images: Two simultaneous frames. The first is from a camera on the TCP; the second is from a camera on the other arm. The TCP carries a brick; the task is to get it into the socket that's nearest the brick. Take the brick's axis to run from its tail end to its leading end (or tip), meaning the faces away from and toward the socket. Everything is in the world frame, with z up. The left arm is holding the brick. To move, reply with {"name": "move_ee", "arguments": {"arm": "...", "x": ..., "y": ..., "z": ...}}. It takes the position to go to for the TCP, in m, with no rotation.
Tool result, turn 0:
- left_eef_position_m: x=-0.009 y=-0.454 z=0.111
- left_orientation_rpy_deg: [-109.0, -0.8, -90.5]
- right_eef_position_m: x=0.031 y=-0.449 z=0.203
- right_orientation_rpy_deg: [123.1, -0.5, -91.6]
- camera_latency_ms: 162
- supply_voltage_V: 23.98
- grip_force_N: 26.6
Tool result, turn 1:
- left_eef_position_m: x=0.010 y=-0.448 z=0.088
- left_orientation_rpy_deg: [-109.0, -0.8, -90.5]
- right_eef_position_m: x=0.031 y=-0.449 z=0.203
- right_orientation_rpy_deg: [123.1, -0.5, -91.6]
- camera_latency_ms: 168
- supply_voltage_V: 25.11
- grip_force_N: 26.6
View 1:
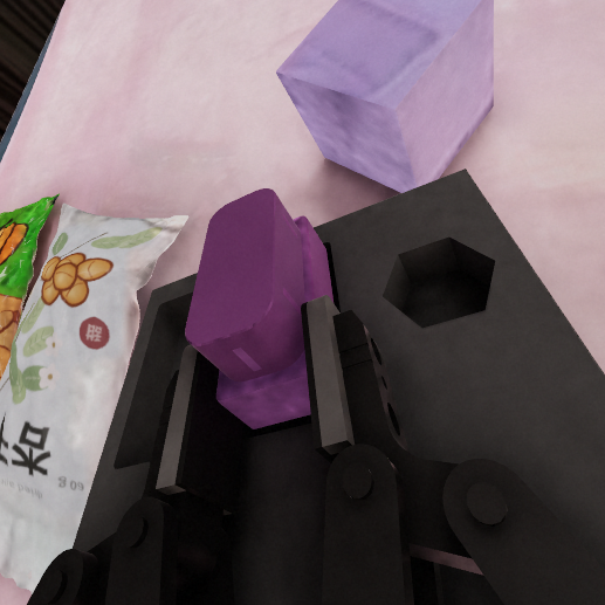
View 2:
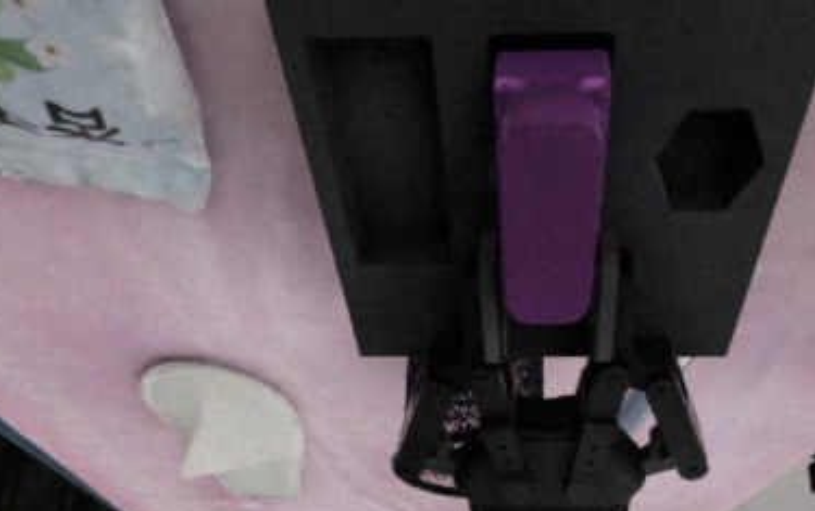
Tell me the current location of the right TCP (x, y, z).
x=0.031 y=-0.449 z=0.203
